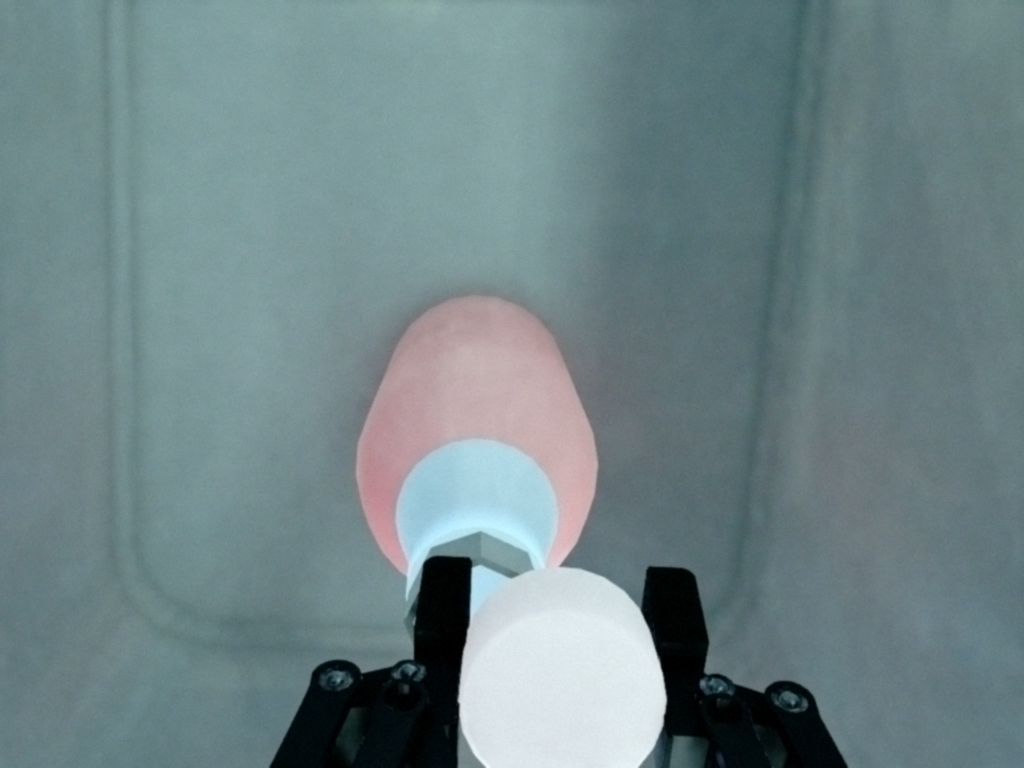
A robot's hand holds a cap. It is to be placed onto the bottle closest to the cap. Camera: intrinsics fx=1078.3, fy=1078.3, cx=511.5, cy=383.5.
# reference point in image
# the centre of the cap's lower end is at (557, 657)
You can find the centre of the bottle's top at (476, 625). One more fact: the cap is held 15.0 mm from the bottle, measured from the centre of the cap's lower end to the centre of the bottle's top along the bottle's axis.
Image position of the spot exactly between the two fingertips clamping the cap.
(556, 614)
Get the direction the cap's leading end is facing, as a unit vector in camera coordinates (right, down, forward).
[0.00, -0.19, 0.98]
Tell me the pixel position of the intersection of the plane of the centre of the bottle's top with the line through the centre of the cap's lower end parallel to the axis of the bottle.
(551, 617)
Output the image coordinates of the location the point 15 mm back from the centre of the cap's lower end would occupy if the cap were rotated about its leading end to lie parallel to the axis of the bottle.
(565, 704)
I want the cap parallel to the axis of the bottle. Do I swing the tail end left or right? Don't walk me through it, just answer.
Right
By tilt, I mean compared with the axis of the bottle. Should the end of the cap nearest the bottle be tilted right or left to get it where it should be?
left
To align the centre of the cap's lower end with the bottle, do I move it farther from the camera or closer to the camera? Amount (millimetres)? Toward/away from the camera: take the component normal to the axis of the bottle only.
Farther, 0.4 mm
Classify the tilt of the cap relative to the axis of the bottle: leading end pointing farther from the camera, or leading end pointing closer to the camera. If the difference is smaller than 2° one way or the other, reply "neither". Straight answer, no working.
neither
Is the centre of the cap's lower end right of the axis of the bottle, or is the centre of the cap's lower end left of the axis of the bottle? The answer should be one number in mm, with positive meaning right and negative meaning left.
12.9
